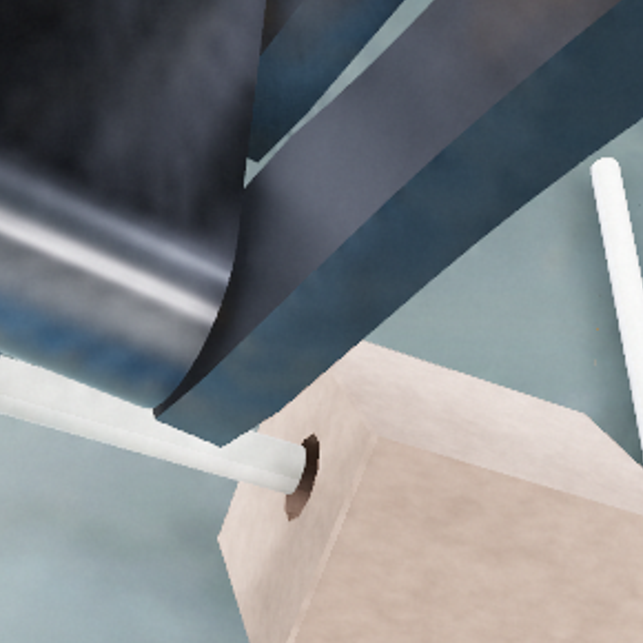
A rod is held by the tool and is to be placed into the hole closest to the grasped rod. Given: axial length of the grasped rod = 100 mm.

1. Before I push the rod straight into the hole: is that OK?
Yes. It's lined up and straight, so push it straight in.
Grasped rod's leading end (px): (295, 470)
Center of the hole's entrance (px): (301, 477)
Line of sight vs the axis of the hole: 72°
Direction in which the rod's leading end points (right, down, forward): [0.89, 0.24, 0.39]
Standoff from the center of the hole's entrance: 0.8 mm
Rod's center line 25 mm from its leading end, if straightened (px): (59, 404)
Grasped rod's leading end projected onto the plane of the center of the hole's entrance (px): (302, 472)
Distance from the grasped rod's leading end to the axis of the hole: 0.5 mm
